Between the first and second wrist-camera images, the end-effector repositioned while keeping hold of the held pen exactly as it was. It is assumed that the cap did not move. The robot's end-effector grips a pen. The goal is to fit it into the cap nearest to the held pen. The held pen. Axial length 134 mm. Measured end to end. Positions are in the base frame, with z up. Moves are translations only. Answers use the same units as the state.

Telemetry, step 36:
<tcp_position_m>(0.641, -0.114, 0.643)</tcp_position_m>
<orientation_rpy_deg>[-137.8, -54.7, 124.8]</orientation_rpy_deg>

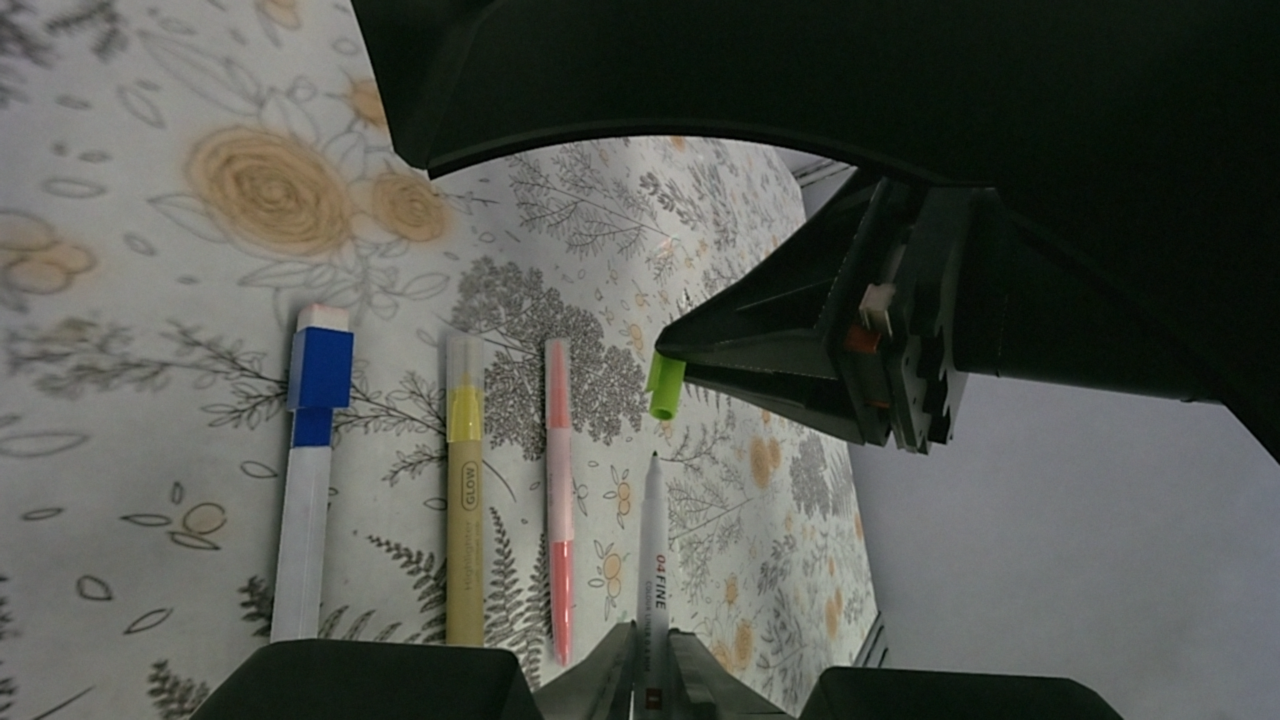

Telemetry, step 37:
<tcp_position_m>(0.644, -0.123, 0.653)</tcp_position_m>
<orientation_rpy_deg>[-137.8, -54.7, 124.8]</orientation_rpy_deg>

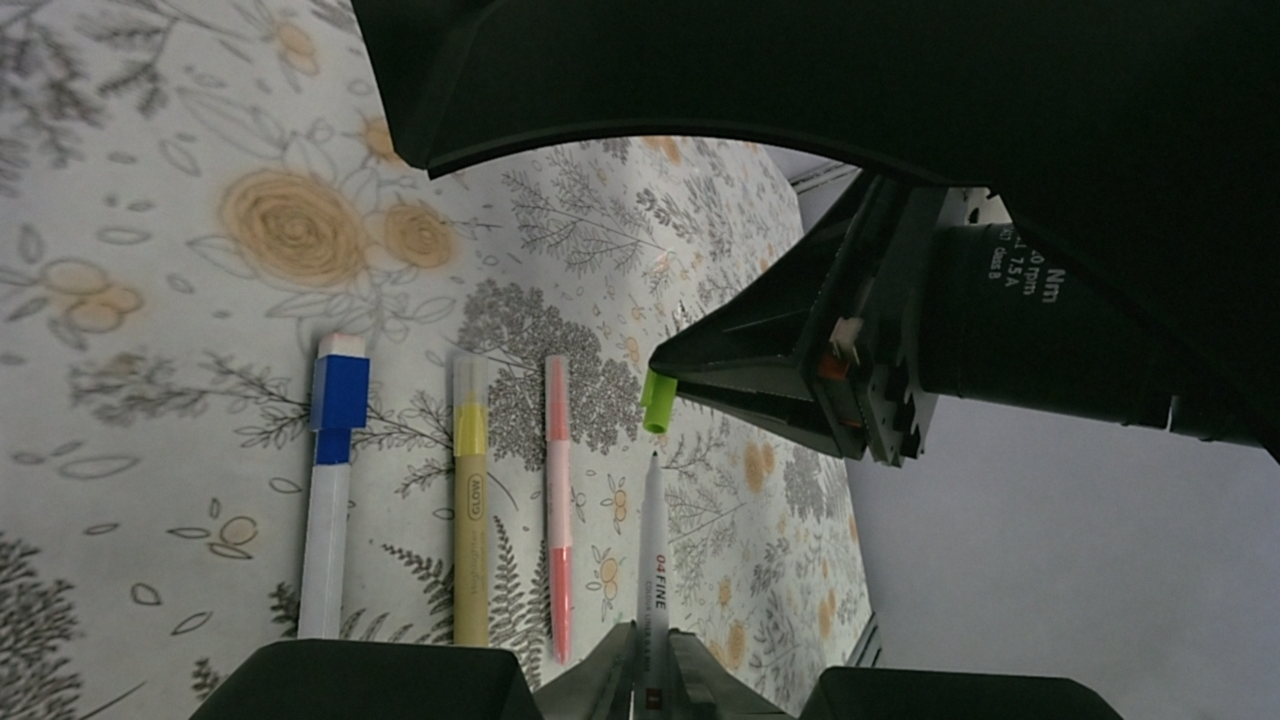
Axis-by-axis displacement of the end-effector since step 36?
(0.003, -0.009, 0.010)
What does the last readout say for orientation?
[-137.8, -54.7, 124.8]
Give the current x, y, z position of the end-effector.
(0.644, -0.123, 0.653)
